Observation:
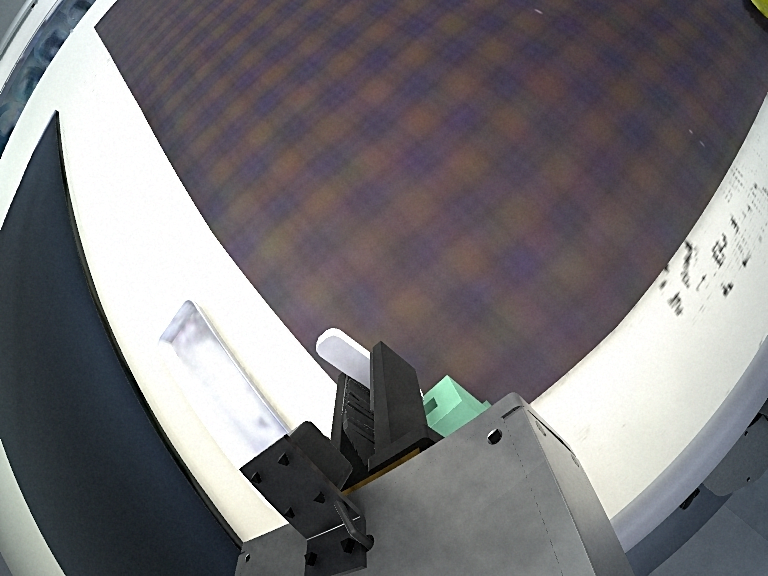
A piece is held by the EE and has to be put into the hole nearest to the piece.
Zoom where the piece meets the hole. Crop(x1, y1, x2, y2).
crop(310, 300, 440, 430)
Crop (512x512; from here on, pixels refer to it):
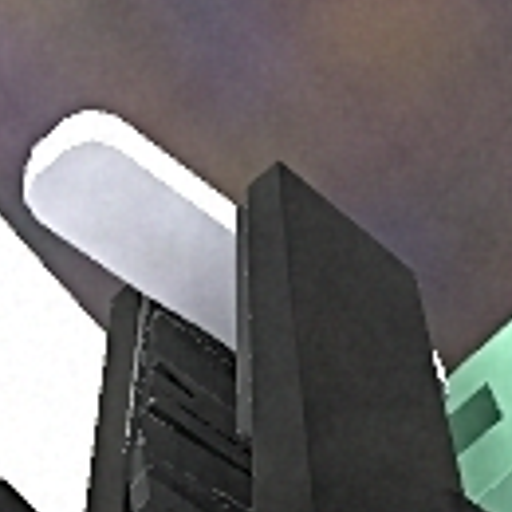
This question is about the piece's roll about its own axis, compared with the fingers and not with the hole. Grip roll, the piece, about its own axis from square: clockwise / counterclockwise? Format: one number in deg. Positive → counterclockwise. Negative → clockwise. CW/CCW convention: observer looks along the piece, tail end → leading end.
2
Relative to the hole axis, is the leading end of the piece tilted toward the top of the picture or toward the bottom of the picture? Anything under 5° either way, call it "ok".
ok
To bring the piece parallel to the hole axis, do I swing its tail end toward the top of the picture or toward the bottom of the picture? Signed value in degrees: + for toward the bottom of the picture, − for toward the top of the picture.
-1
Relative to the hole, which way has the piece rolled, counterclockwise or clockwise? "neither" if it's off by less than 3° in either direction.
Clockwise
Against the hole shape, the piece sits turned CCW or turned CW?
CW
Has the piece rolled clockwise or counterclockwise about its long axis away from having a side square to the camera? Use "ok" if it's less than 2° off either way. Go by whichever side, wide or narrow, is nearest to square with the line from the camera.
Clockwise
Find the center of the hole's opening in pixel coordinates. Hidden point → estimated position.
(452, 436)
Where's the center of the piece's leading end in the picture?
(420, 408)
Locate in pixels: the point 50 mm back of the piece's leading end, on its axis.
(186, 247)
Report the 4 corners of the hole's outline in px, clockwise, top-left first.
(403, 453), (487, 382), (503, 417), (417, 490)
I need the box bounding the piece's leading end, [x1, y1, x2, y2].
[385, 370, 456, 446]
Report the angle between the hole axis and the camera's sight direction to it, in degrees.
52°
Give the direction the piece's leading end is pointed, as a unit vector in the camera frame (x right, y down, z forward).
[0.69, 0.60, 0.40]
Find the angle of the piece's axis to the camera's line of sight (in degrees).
51°
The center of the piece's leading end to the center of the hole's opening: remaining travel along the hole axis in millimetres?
8.4 mm
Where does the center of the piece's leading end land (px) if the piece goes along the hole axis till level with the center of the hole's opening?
(454, 432)
